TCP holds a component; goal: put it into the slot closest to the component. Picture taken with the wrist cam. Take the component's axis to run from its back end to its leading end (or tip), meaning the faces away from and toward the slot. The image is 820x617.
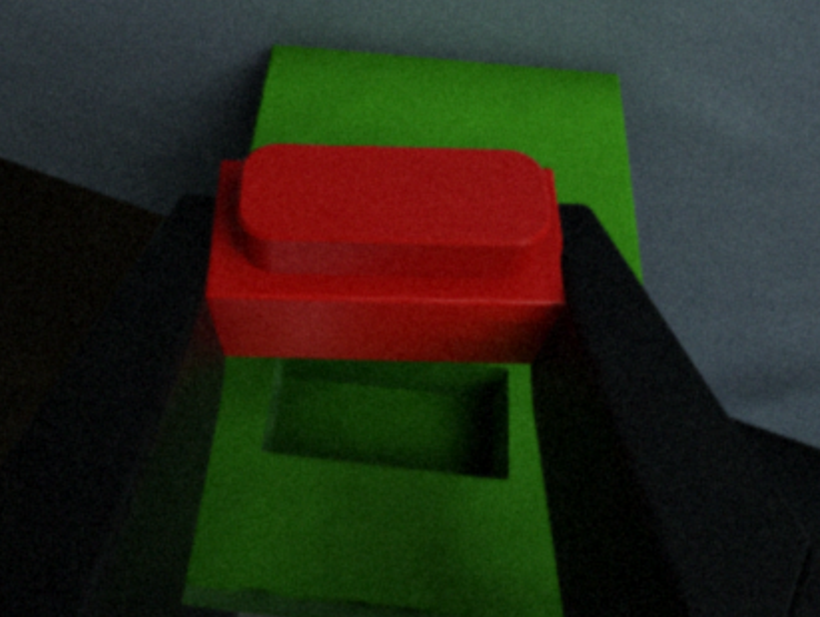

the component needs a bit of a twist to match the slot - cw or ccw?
cw
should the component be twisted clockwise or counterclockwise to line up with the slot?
clockwise
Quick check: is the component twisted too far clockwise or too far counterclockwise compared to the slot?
counterclockwise
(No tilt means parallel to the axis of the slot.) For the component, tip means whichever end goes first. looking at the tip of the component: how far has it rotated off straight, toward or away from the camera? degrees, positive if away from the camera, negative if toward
+3°
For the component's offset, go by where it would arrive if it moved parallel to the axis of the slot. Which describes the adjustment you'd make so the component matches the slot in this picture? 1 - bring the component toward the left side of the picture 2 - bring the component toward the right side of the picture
2
